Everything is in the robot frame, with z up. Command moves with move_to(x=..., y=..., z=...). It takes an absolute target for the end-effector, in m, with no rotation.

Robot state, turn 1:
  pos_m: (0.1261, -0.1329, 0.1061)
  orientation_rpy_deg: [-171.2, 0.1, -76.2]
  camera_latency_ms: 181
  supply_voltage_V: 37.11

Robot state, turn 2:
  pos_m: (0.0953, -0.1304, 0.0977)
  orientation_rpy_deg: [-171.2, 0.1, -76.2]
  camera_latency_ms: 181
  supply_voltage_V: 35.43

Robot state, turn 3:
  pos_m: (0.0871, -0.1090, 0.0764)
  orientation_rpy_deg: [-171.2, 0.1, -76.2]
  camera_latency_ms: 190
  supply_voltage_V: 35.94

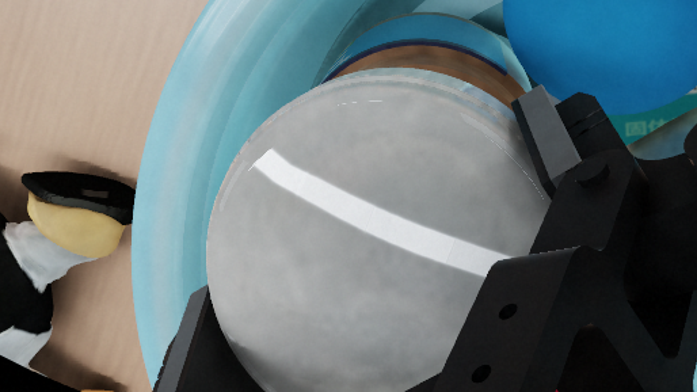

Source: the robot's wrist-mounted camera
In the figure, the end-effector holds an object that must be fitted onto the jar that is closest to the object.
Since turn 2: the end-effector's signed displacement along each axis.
(-0.0082, 0.0214, -0.0213)

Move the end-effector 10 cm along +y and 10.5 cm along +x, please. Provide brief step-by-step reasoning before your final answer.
Now at (0.0871, -0.1090, 0.0764)
Move by (0.1050, 0.1000, 0.0000)
x: 0.0871 + 0.1050 = 0.1921
y: -0.1090 + 0.1000 = -0.0090
z: 0.0764 + 0.0000 = 0.0764
Final answer: move_to(x=0.1921, y=-0.0090, z=0.0764)

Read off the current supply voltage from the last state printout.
35.94 V
